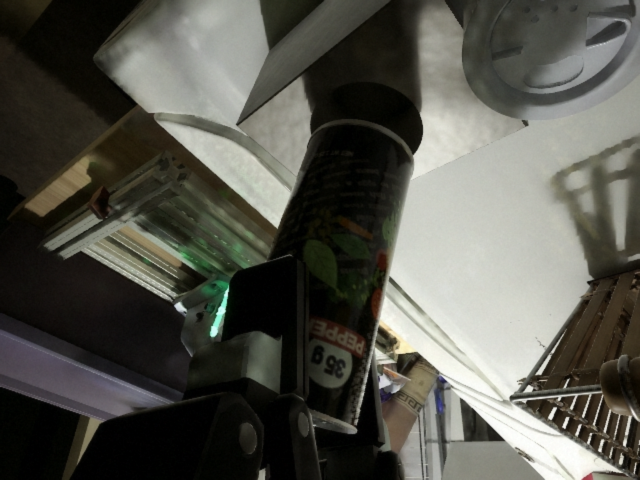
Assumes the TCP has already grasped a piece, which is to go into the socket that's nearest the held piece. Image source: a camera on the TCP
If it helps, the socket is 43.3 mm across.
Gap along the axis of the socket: 12.0 mm
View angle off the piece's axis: 51.6°
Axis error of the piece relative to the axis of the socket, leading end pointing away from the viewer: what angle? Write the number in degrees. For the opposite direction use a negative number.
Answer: -9.0
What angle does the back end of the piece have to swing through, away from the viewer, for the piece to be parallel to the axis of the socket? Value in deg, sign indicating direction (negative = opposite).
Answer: -9.0
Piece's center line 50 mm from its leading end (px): (325, 277)
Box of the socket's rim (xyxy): [310, 82, 423, 173]
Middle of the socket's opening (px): (365, 132)
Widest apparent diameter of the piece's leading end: 109 px
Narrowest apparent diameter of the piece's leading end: 69 px
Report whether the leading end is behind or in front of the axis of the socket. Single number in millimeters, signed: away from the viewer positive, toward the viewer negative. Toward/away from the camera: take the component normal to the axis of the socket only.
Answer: 2.5
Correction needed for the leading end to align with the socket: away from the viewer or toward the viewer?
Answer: Toward
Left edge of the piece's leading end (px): (308, 146)
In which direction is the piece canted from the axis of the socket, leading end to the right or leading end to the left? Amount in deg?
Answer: Right, 5.3°
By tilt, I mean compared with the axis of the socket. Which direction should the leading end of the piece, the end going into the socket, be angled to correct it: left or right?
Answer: left
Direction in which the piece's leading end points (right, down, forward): [0.27, -0.85, 0.45]
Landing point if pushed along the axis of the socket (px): (363, 137)
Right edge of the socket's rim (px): (421, 140)
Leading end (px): (360, 158)
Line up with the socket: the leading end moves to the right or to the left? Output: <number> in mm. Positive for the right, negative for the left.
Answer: 0.3
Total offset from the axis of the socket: 2.5 mm
